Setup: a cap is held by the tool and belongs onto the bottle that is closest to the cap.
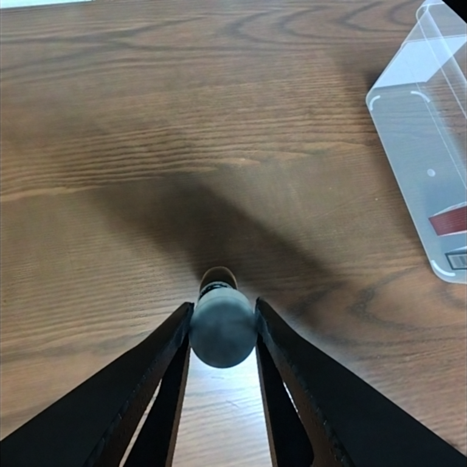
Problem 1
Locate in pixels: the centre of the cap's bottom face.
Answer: (223, 318)

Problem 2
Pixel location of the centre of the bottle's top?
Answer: (216, 306)

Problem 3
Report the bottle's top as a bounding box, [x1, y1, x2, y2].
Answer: [197, 286, 235, 326]

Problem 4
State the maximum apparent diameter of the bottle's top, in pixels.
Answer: 40 px

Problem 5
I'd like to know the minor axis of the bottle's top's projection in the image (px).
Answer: 37 px

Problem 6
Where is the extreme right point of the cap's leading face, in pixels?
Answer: (253, 317)

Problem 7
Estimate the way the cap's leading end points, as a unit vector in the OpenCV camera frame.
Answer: [-0.04, 0.09, 1.00]

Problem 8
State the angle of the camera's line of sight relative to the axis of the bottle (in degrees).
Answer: 11 deg

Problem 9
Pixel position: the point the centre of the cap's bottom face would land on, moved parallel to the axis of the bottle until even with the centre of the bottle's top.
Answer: (224, 306)

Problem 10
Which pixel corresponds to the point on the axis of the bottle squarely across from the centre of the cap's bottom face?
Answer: (213, 317)

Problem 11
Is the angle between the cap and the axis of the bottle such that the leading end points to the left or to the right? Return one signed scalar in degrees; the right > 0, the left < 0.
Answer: -1

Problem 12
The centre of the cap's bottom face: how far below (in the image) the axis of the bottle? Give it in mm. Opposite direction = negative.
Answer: 0

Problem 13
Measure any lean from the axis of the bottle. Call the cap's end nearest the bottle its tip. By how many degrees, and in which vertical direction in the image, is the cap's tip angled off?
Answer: 7° up

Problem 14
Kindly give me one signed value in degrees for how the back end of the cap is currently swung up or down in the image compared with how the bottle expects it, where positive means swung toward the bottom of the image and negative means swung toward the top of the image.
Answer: +7°
